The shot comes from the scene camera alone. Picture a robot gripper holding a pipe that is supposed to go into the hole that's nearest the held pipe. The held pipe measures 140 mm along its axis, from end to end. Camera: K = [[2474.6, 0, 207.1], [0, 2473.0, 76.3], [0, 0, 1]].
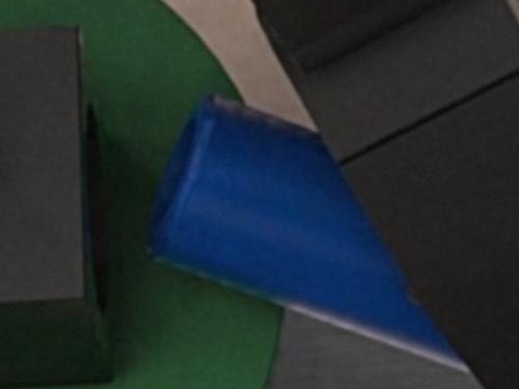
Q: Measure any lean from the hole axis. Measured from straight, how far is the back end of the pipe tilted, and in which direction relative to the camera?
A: 12°, away from the camera
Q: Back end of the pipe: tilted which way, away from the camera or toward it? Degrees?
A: Away from the camera, 12°
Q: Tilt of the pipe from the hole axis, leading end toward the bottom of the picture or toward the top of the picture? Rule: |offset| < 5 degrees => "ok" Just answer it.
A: up
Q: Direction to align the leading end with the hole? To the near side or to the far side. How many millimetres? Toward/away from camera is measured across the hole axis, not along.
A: far side, 1.3 mm
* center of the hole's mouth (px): (95, 209)
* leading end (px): (174, 172)
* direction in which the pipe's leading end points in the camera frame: [-0.93, -0.35, -0.13]
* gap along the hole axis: 11.0 mm
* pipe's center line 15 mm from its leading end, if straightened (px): (285, 165)
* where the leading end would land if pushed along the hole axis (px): (93, 178)
